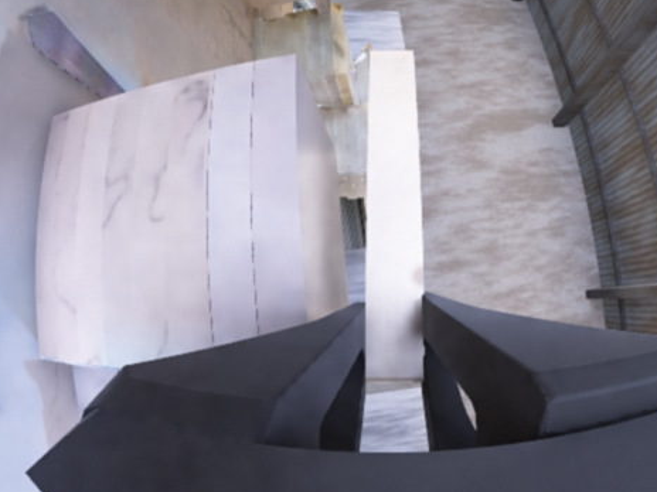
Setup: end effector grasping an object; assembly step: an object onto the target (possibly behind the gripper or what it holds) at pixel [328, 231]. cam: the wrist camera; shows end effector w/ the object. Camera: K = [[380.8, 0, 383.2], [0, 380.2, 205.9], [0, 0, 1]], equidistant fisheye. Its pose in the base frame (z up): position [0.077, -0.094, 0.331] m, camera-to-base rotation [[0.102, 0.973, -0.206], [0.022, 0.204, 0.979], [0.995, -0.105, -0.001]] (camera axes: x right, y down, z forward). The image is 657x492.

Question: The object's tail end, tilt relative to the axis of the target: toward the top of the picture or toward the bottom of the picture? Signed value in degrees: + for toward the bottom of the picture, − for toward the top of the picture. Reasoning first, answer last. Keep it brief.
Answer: Leading end at (374, 242)
10 mm back along its center line: (399, 242)
If it were straight, that would be at (399, 239)
The difference has a component of 2.5 px toward the bottom of the picture
At about 2.54 px/mm, that's 2.5 / 2.54 = 1.0 mm
Its tail end leans asin(1.0 / 10) = 6° that way, so its leading end points toward the top of the picture
Answer: 6

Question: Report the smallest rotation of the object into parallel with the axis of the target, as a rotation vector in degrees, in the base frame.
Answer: [0, -6, 0]

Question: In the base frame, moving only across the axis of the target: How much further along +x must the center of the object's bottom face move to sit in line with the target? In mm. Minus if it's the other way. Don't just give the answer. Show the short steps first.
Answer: Move toward the bottom of the picture ≈ -6.4 mm, along [0.99, 0.14, 0.00]
Move to the far side ≈ 5.8 mm, along [-0.14, 0.99, 0.00]
x: -6.4 × 0.99 + 5.8 × -0.14 = -7.1 mm
Answer: -7.1

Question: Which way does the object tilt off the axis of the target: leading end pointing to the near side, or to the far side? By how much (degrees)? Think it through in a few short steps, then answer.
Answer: If it were straight, the object would be seen about 88° from end-on
It's seen about 88° from end-on
Its tail end leans 88 - 88 = 0°
Answer: 0°

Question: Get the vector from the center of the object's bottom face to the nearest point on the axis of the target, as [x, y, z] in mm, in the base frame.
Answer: [-7.1, 4.9, 0.0]

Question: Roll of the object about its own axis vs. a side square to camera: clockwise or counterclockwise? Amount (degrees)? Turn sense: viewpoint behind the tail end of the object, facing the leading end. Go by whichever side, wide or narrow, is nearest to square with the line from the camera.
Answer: clockwise, 14°

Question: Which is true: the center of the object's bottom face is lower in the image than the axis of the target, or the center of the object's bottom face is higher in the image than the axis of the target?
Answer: lower

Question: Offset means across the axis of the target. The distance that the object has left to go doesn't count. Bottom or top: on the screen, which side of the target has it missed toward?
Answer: bottom

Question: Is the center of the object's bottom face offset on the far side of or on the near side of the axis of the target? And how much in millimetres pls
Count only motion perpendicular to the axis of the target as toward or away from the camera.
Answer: Unclear from this view: somewhere between 16.0 mm to the near side and 0.0 mm. I'd look again from closer, or from another side.

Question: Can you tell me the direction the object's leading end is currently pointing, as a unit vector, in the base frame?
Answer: [-0.10, -0.01, -1.00]

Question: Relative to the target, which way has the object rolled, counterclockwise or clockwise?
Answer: clockwise

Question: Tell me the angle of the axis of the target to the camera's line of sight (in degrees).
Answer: 81°

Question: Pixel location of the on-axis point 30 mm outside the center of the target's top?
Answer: (401, 223)

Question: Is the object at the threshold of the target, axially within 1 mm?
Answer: no

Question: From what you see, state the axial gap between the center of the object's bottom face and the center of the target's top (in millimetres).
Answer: 18.4 mm

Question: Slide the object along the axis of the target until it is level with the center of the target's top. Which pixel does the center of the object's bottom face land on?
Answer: (328, 247)
